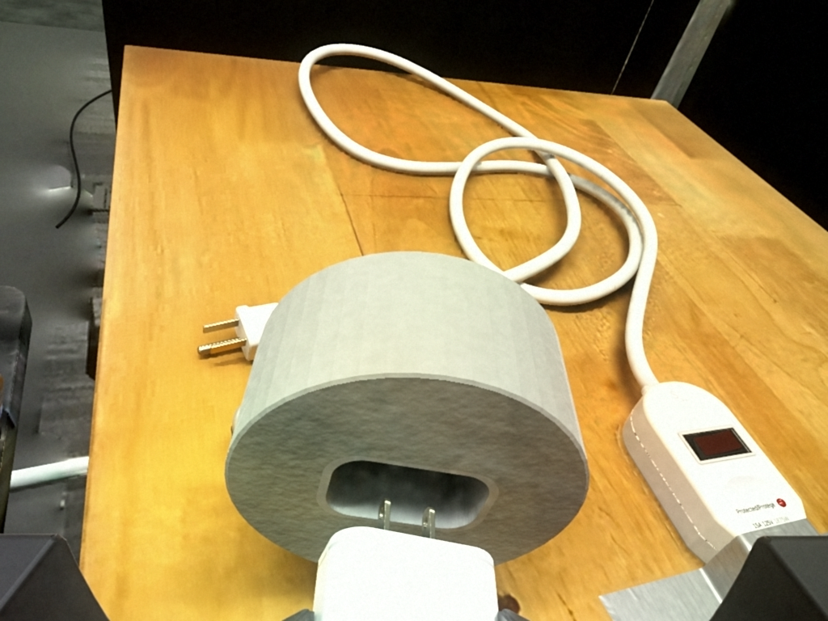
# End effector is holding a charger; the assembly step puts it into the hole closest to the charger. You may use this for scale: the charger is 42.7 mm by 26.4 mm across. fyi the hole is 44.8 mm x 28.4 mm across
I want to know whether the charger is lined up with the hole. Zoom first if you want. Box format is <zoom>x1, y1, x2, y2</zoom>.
<zoom>290, 341, 570, 621</zoom>
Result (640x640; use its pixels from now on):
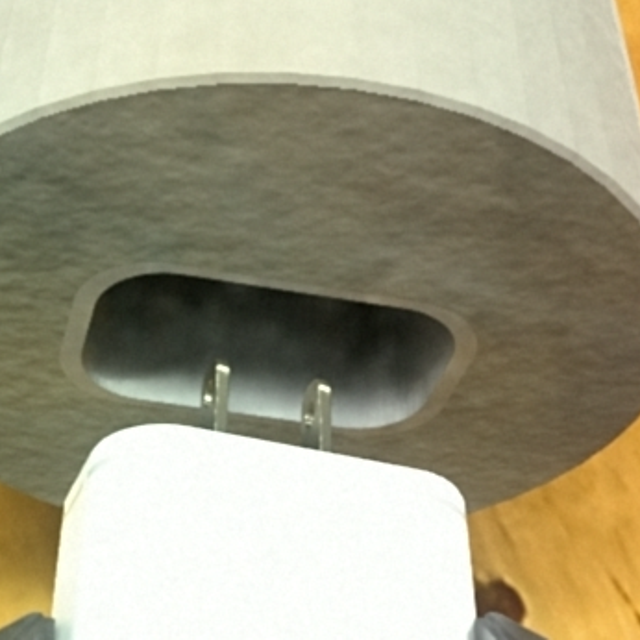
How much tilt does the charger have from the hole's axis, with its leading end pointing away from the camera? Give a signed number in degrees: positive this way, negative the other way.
0
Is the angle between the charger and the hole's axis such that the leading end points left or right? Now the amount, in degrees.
left, 1°
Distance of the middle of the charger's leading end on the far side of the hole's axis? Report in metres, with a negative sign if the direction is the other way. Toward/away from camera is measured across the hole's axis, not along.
-0.0029
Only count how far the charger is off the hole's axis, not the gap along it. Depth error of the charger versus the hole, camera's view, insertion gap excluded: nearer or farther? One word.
nearer
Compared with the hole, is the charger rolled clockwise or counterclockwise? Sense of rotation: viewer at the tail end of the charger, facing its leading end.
clockwise
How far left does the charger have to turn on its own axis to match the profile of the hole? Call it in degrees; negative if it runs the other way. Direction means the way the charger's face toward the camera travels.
6
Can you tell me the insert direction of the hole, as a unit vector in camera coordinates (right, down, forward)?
[0.01, -0.66, 0.75]
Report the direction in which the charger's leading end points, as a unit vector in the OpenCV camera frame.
[0.00, -0.66, 0.75]
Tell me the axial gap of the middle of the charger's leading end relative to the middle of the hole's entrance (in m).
0.0045 m
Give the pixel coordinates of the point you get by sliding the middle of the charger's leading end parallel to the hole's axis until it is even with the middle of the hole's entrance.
x=266, y=342
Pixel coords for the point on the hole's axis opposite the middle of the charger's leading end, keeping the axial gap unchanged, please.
x=265, y=388
